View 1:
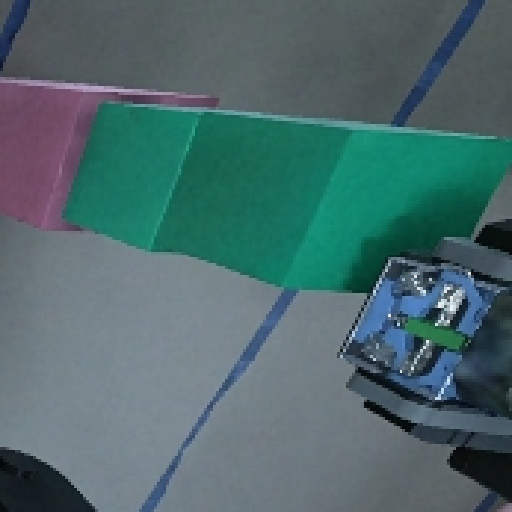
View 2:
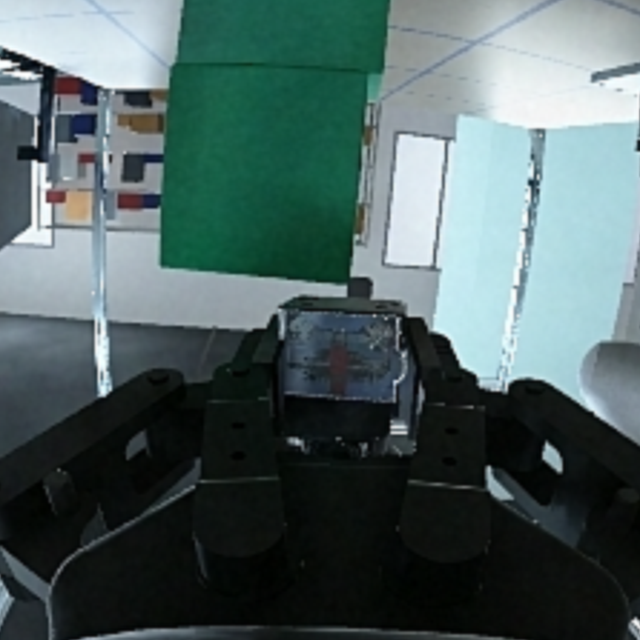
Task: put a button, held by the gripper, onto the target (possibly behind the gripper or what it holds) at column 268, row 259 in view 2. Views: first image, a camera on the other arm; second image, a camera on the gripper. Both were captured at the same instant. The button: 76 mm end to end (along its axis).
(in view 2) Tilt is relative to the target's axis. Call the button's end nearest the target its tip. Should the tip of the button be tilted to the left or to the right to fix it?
The tip should be tilted to the right.

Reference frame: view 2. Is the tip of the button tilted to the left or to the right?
The tip is tilted to the left.

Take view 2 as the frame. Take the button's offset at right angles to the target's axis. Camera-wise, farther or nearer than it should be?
Nearer

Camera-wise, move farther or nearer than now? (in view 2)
Farther

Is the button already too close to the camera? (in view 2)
Yes

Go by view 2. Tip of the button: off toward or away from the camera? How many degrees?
Away, 7°

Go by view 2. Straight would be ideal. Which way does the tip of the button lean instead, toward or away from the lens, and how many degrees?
Away from the lens, 7°

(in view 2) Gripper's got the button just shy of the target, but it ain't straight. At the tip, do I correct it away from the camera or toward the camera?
Toward

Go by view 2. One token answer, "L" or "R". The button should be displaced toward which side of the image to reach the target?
L
